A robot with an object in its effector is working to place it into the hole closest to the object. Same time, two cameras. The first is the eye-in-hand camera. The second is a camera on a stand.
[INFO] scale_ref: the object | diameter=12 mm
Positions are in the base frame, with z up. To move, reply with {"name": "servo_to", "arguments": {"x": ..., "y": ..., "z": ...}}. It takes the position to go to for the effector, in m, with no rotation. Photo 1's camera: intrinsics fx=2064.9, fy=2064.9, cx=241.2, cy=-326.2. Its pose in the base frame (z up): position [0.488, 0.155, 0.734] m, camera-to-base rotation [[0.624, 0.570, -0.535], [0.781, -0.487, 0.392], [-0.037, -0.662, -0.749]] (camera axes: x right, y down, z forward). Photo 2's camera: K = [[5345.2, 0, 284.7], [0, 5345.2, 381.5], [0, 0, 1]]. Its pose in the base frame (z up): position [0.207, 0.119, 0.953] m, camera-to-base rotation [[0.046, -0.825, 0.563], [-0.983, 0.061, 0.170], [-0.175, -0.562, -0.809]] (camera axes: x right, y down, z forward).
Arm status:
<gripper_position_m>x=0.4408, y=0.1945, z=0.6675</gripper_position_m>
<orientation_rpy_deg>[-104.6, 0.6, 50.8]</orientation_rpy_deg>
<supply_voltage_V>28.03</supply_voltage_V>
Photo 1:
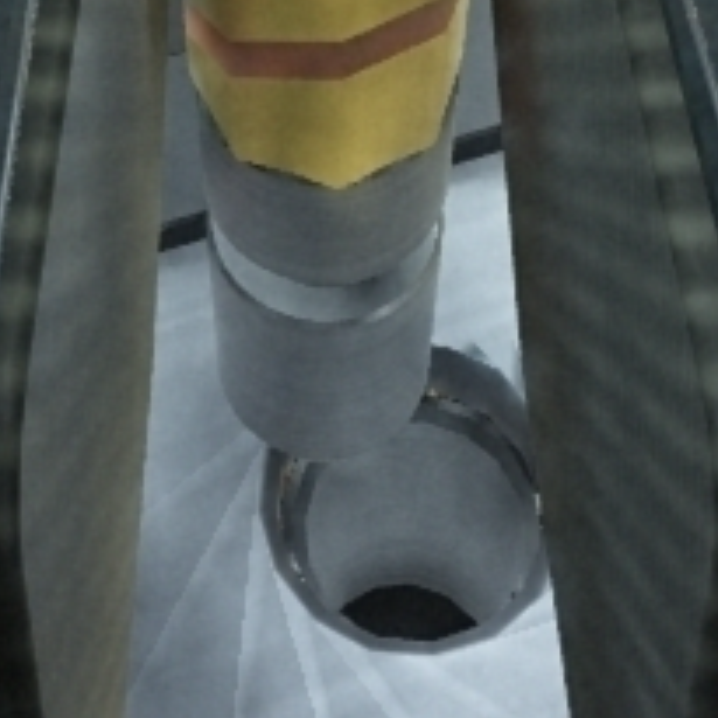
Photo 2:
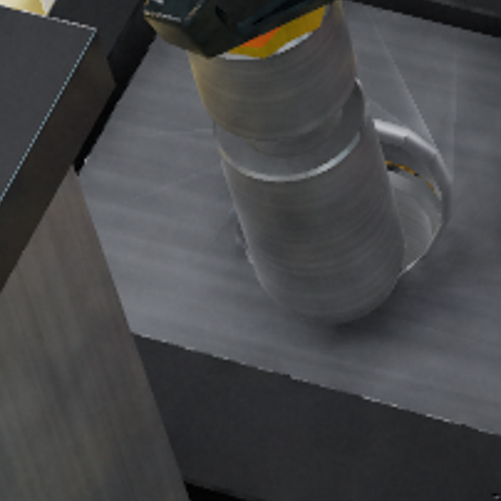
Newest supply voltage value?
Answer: 28.03 V

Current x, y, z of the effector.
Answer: x=0.4408, y=0.1945, z=0.6675

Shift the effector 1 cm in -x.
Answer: {"name": "servo_to", "arguments": {"x": 0.4308, "y": 0.1945, "z": 0.6675}}
